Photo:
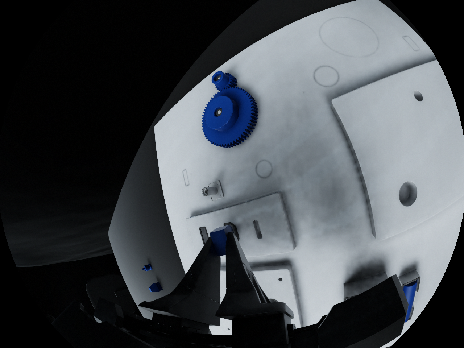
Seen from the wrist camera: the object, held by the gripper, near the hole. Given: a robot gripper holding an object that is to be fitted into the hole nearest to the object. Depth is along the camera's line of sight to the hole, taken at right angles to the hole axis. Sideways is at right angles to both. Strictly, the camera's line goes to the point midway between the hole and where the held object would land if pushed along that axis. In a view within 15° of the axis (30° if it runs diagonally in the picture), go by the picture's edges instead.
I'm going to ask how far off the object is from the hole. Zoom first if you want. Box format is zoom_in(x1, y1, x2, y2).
zoom_in(170, 190, 270, 290)
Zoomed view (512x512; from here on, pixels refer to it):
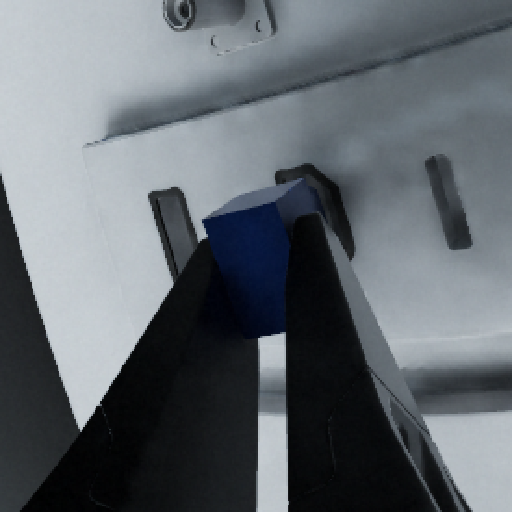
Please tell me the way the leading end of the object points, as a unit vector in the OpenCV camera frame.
[0.25, 0.08, 0.96]
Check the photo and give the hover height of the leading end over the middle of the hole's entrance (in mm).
3 mm
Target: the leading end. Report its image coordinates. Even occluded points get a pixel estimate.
(306, 226)
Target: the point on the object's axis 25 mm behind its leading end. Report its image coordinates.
(262, 270)
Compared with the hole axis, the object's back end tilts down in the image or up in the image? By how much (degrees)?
down, 7 deg
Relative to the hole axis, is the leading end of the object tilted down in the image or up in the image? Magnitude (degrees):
up, 7 deg
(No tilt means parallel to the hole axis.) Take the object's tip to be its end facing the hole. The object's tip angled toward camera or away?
away
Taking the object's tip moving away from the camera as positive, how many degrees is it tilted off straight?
18°
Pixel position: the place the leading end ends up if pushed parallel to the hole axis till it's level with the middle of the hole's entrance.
(316, 221)
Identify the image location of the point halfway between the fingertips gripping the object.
(268, 242)
